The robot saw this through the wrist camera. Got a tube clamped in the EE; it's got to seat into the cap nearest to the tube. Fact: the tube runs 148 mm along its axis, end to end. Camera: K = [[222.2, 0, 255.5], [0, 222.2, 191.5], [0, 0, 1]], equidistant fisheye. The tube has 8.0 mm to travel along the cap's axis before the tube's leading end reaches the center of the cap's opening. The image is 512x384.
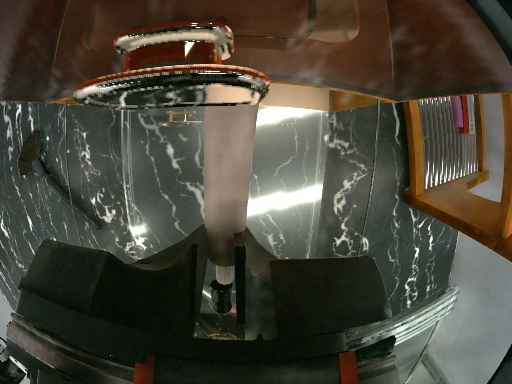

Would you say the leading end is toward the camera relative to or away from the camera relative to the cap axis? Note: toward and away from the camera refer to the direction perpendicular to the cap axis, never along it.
toward
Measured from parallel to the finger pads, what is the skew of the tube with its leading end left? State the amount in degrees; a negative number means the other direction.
1
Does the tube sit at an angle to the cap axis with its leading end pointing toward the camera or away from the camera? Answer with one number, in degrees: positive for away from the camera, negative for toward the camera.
10
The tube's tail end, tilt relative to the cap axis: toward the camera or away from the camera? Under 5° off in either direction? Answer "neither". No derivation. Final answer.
toward
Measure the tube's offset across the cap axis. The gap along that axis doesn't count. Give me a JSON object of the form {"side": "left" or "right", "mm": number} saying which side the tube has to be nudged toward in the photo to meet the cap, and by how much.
{"side": "left", "mm": 2.6}
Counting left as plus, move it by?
2.6 mm
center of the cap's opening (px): (221, 284)
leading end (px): (224, 278)
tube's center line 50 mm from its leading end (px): (225, 222)
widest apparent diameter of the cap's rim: 18 px
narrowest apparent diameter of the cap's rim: 11 px
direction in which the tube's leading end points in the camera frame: [-0.08, 0.91, 0.40]
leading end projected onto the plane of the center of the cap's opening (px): (224, 286)
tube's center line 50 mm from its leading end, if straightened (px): (225, 216)
